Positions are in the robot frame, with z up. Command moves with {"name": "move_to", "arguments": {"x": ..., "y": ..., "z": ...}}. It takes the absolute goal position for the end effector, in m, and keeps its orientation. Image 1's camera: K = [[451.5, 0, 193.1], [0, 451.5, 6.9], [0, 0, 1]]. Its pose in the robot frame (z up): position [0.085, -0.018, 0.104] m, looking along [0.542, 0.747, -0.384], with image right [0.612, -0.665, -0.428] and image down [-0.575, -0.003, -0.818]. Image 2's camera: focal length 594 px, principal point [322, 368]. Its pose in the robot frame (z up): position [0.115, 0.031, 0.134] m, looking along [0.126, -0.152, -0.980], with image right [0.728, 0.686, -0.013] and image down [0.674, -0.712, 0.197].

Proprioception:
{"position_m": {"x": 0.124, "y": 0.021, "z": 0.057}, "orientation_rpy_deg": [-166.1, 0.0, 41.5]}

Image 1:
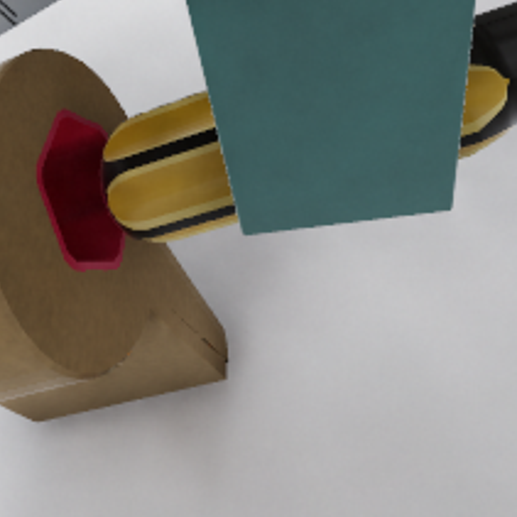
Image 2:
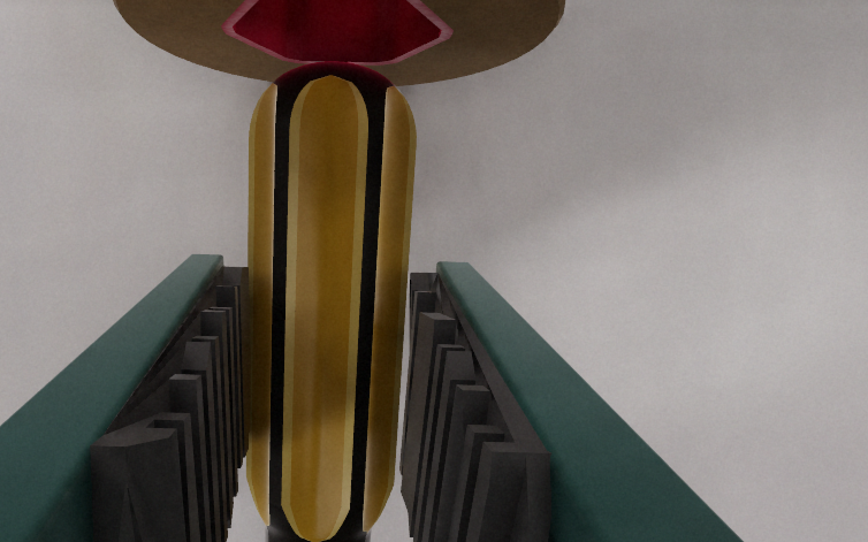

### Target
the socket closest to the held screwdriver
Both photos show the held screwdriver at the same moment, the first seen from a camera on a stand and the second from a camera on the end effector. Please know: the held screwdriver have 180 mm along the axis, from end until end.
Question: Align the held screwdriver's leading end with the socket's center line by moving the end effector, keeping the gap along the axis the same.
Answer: {"name": "move_to", "arguments": {"x": 0.124, "y": 0.021, "z": 0.059}}
